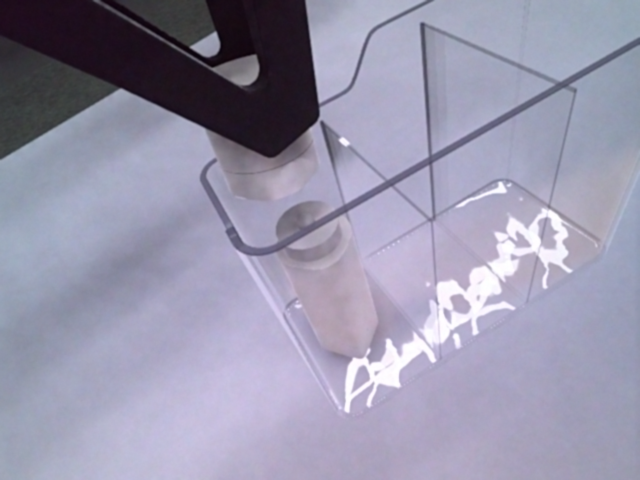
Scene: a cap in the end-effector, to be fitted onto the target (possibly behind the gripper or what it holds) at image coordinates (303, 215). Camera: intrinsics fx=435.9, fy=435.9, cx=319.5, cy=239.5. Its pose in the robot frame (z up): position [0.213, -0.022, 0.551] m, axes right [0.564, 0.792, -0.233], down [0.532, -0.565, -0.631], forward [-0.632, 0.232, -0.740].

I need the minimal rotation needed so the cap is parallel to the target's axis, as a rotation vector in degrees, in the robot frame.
[7, 8, 0]
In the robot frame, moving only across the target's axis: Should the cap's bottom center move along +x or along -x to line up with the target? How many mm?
0.5 mm +x
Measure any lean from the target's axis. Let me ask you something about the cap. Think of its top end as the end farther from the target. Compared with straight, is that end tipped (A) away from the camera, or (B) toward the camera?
A
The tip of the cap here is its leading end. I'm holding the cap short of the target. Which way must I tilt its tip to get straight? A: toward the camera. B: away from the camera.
B
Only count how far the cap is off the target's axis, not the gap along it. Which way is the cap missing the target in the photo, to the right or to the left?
It's missing it to the left.
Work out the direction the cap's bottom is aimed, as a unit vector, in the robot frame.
[0.14, -0.12, -0.98]
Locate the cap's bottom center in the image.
[274, 174]
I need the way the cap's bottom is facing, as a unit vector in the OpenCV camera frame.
[0.22, 0.76, 0.61]
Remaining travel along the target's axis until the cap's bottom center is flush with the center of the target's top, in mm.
17.6 mm
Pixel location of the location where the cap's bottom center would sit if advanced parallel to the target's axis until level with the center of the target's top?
[293, 220]
